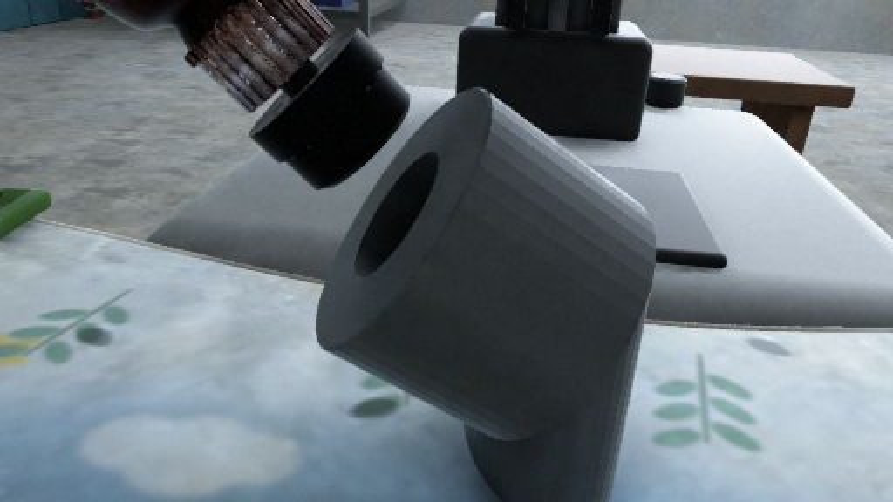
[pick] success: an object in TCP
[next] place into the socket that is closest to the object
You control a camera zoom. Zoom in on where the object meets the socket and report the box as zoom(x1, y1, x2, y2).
zoom(110, 0, 610, 500)
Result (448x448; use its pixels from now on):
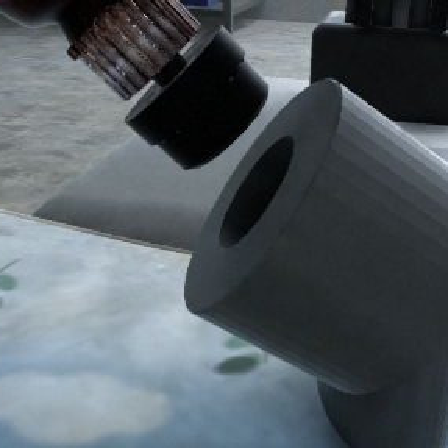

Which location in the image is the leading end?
(228, 129)

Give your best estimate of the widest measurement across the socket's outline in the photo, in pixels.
132 px

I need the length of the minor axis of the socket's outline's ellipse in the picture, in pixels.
34 px

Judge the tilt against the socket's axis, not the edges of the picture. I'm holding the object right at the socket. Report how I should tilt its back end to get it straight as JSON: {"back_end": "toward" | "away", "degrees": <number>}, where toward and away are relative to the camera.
{"back_end": "away", "degrees": 2}

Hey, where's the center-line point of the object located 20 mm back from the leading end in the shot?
(161, 62)

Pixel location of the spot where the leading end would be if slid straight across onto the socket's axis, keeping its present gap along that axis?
(208, 162)

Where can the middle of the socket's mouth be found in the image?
(255, 191)

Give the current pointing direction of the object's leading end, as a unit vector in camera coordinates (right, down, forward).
[0.66, 0.65, 0.39]

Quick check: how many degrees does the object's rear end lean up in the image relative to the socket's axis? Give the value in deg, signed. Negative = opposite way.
12

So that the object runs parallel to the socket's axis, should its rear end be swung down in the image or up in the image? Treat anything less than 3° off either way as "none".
Down

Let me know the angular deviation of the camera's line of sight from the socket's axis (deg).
75°

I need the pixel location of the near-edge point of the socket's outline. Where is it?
(270, 203)

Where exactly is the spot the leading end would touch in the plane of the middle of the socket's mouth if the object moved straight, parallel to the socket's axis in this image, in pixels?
(274, 159)
